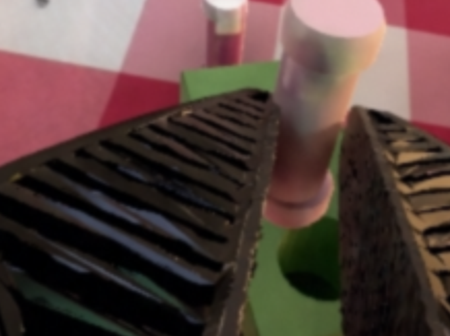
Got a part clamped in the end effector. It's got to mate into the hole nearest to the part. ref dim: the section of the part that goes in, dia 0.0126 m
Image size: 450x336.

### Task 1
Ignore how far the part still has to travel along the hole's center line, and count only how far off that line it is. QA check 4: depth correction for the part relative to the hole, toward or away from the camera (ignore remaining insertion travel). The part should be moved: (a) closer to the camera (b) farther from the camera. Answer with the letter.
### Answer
b

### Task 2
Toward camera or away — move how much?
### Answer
3 mm away from the camera.

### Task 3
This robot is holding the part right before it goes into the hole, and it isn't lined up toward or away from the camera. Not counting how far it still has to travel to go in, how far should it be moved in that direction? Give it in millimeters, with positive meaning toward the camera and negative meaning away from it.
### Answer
-3 mm

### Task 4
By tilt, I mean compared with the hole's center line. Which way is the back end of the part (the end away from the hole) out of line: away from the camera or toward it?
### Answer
Away from the camera

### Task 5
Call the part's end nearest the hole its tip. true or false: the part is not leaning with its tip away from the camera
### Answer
true

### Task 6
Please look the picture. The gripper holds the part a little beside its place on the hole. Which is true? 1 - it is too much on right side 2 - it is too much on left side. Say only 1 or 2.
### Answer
2
